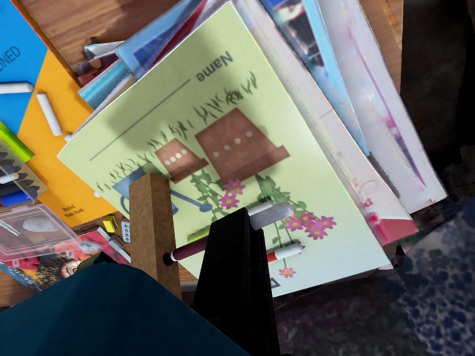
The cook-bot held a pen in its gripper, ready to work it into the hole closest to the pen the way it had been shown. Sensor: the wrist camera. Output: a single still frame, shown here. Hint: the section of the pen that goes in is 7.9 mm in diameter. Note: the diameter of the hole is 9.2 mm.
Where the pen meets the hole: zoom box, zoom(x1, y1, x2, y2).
zoom(130, 210, 230, 310)
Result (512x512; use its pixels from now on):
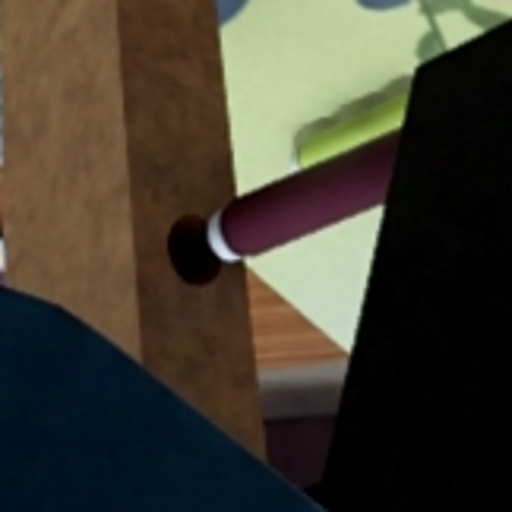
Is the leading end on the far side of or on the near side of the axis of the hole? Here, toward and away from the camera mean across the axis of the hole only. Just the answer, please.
Far side
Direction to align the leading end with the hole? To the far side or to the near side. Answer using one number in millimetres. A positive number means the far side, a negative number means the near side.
-1.7
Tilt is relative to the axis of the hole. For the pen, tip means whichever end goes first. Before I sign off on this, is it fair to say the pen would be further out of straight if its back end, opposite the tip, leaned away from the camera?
Yes
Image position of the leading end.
(218, 238)
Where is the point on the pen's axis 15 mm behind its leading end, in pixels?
(308, 200)
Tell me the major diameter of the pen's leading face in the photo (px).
50
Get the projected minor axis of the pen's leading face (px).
33
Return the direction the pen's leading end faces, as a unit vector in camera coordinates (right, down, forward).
[-0.84, 0.42, 0.35]
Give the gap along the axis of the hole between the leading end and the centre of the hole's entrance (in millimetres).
2.5
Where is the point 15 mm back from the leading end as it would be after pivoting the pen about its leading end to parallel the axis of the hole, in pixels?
(303, 202)
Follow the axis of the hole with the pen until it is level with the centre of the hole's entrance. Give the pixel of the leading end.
(204, 244)
